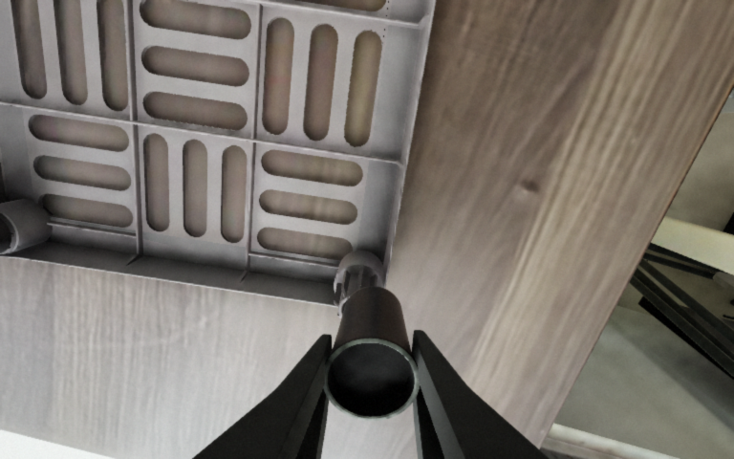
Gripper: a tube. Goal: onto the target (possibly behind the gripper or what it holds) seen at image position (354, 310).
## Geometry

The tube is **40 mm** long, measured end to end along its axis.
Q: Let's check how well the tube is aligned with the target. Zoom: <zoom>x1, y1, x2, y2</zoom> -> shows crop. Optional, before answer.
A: <zoom>290, 260, 440, 410</zoom>
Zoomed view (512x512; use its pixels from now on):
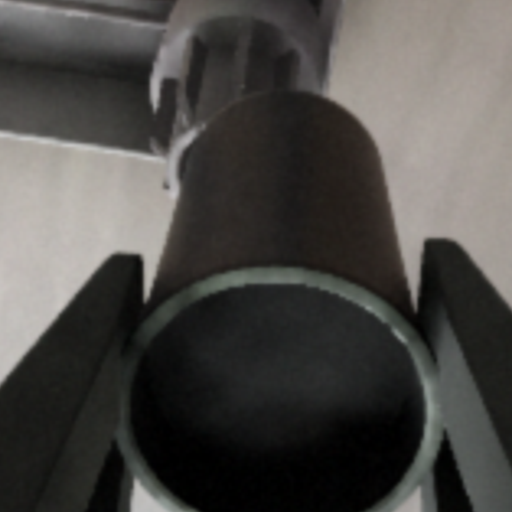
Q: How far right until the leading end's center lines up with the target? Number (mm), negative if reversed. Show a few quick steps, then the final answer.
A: Leading end at (285, 173), target at (223, 171)
Gap along the axis ≈ 4.8 mm
Pushed straight on, it lands at (286, 153)
Its miss has a component of 60.8 px right
Scale that way ≈ 8.3 px/mm
Offset = 60.8 / 8.3 = 7.3 mm
Answer: -7.3
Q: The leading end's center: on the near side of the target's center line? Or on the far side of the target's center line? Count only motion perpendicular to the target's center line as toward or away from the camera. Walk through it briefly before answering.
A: Leading end at (285, 173), target at (223, 171)
Gap along the axis ≈ 4.8 mm
Pushed straight on, it lands at (286, 153)
Its miss has a component of 25.4 px to the near side
Scale that way ≈ 7.46 px/mm
Offset = 25.4 / 7.46 = 3.4 mm
Answer: near side
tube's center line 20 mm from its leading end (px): (281, 273)
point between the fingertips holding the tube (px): (280, 295)
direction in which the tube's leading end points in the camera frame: [0.03, -0.27, 0.96]
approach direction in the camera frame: [0.04, -0.27, 0.96]
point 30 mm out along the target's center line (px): (199, 329)
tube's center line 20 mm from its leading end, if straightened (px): (280, 274)
